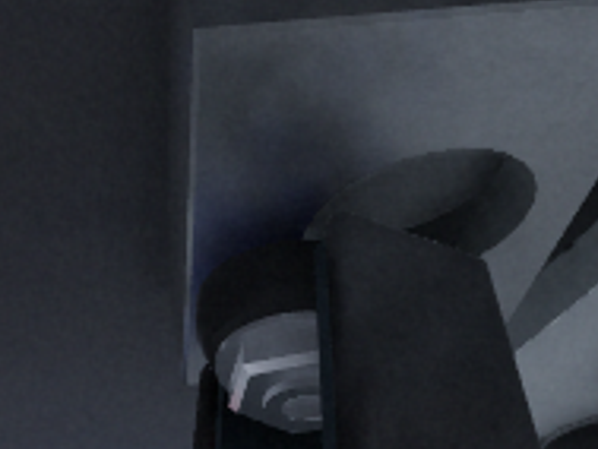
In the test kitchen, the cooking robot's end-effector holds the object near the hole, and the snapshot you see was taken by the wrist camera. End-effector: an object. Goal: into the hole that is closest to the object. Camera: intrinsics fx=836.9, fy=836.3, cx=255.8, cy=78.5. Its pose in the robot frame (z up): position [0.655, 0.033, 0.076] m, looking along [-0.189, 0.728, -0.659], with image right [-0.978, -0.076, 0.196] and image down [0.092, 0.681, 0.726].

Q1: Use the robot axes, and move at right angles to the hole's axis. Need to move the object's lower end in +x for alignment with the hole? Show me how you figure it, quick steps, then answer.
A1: Move right ≈ 18.7 mm, along [-0.95, -0.32, 0.00]
Move away from the camera ≈ -4.3 mm, along [-0.32, 0.95, 0.00]
x: 18.7 × -0.95 + -4.3 × -0.32 = -16.4 mm
Final answer: No

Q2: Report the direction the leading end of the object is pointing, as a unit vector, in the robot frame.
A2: [-0.19, 0.09, -0.98]

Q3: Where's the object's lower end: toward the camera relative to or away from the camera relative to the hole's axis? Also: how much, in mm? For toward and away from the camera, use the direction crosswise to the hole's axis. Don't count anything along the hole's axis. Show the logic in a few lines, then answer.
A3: Leading end at (302,305), hole at (419,224)
Gap along the axis ≈ 4.3 mm
Pushed straight in, it lands at (295,277)
Its miss has a component of 14.8 px away from the camera
Scale that way ≈ 3.46 px/mm
Offset = 14.8 / 3.46 = 4.3 mm
Final answer: Away, 4.3 mm

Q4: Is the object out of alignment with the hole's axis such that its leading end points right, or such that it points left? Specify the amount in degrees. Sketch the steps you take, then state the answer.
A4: Leading end at (302,305)
10 mm back along its center line: (306,371)
If it were straight, that would be at (320,373)
The difference has a component of 11.9 px left
At about 7.62 px/mm, that's 11.9 / 7.62 = 1.6 mm
Its back end leans asin(1.6 / 10) = 9° that way, so its leading end points right
Final answer: Right, 9°

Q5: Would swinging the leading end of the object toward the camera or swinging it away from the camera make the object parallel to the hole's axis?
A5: Toward

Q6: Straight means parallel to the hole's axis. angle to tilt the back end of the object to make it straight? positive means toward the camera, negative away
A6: -8°
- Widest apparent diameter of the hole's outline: 244 px
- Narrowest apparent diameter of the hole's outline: 120 px
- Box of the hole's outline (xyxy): [301, 148, 536, 287]
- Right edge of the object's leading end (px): (409,288)
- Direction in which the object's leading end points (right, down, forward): [-0.01, -0.67, 0.74]
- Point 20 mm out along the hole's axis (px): (472,362)
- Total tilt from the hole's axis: 12°
